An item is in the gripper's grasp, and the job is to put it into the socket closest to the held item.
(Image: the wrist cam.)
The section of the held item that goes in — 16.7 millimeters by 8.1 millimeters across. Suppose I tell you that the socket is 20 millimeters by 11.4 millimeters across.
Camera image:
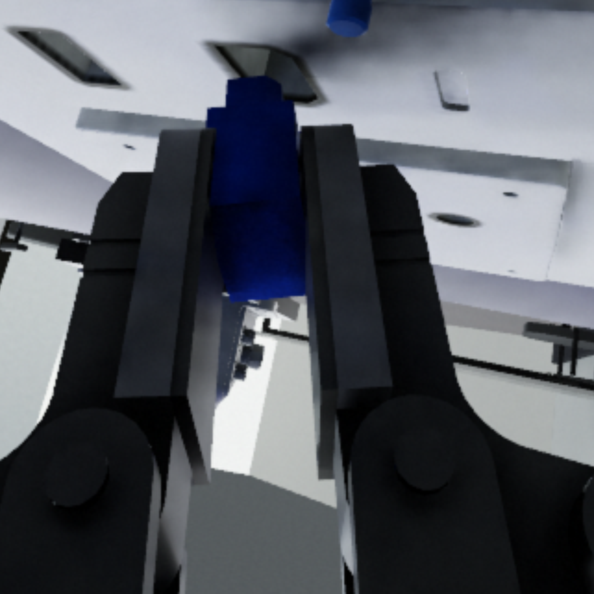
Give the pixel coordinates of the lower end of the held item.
(261,117)
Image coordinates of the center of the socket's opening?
(271,77)
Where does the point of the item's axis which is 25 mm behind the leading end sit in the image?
(263,249)
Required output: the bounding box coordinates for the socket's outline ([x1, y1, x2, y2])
[215, 46, 317, 102]
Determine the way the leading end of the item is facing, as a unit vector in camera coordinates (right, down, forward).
[-0.06, -0.68, 0.73]
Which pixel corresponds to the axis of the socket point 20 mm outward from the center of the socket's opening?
(241,199)
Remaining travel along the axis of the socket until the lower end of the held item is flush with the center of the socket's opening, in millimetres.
6.8 mm
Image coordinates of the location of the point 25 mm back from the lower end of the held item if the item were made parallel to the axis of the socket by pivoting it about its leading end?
(222,279)
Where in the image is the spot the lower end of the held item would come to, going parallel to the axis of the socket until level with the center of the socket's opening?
(270,77)
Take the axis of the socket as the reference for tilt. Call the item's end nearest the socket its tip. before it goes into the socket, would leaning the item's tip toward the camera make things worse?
no
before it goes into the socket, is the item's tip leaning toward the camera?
no
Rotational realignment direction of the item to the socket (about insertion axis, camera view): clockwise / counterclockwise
counterclockwise
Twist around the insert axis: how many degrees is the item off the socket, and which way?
8°, clockwise
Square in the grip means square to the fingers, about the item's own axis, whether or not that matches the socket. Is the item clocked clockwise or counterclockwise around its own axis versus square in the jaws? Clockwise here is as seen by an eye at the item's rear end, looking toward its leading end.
counterclockwise
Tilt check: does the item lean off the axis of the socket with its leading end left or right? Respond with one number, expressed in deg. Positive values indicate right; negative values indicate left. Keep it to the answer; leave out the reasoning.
-10
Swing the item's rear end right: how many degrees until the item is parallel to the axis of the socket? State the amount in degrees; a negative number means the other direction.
-10
